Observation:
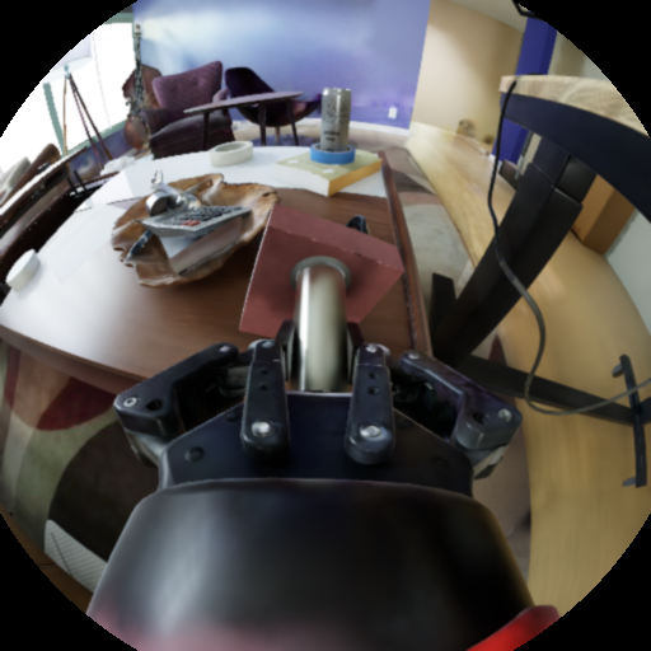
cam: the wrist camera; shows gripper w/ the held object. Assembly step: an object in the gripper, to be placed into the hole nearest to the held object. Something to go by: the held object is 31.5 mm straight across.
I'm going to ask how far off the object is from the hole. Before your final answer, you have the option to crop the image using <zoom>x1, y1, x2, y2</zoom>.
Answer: <zoom>230, 220, 450, 440</zoom>
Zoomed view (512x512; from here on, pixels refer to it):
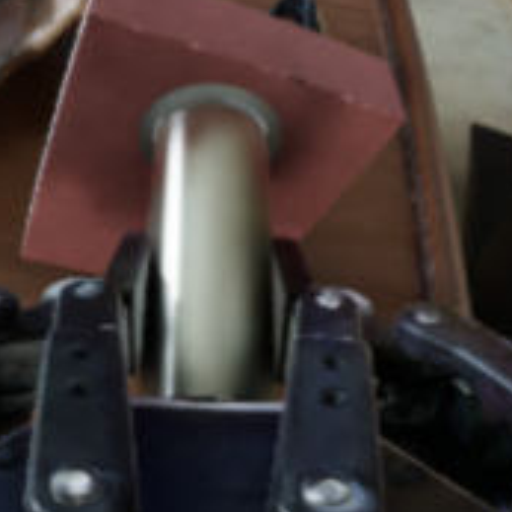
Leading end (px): [211, 142]
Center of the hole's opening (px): [210, 138]
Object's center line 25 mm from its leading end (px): [210, 216]
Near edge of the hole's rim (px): [210, 95]
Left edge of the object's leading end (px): [155, 142]
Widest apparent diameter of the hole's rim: 115 px
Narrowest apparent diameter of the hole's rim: 80 px
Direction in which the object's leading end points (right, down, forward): [0.00, -0.86, 0.51]
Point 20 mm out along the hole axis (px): [210, 192]
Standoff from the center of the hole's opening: 2 mm
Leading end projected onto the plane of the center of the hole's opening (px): [211, 138]
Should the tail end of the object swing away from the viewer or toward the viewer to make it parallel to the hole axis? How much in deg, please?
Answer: 4.1° toward
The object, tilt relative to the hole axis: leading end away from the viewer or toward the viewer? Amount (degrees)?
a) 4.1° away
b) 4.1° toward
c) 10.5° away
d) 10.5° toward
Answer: b
